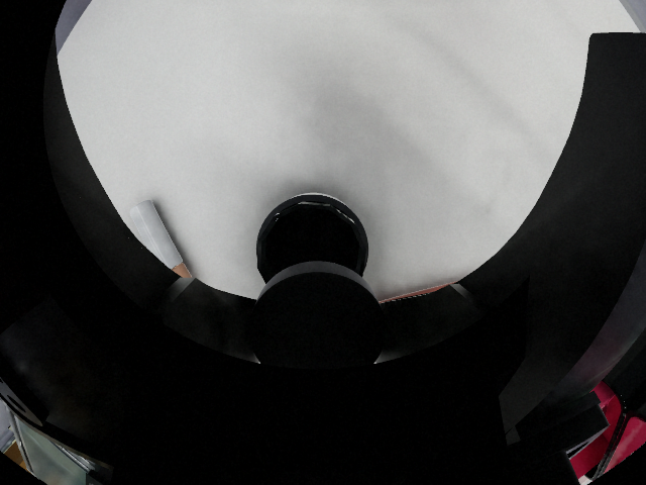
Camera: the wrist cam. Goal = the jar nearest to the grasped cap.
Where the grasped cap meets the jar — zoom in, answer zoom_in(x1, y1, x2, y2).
zoom_in(210, 110, 490, 390)
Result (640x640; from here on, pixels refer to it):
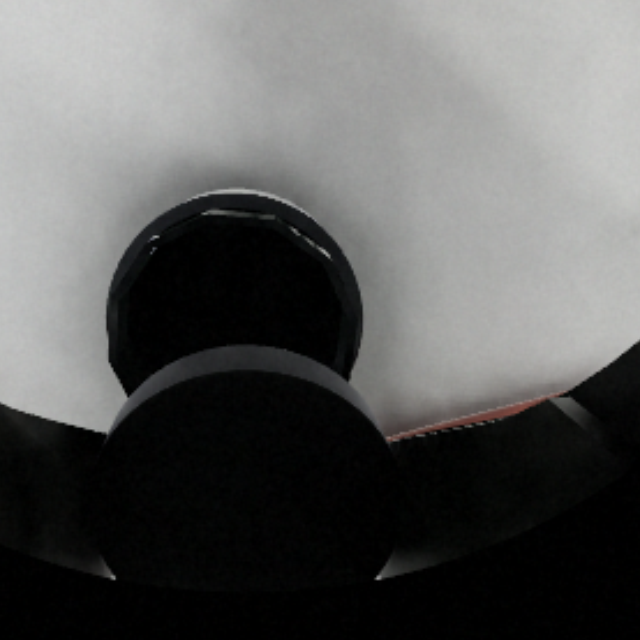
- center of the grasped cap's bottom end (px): (245, 480)
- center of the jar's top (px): (231, 341)
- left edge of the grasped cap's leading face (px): (103, 468)
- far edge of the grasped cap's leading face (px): (235, 592)
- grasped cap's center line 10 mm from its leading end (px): (246, 512)
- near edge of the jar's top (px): (241, 213)
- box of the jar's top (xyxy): [107, 215, 355, 453]
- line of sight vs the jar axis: 16°
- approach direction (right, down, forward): [0.00, -0.21, 0.98]
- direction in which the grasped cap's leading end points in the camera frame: [-0.02, -0.23, 0.97]
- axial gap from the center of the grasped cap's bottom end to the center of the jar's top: 5.7 mm
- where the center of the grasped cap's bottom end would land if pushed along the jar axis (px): (246, 465)

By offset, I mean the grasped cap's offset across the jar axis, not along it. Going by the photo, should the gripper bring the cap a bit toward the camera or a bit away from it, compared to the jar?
A bit toward the camera, 22.1 mm.

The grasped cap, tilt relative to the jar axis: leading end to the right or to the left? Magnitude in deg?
2° left

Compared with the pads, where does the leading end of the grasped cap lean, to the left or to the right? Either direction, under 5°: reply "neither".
neither

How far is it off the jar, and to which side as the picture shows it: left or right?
4.3 mm to the right

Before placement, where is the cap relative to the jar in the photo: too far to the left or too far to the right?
It's too far to the right.
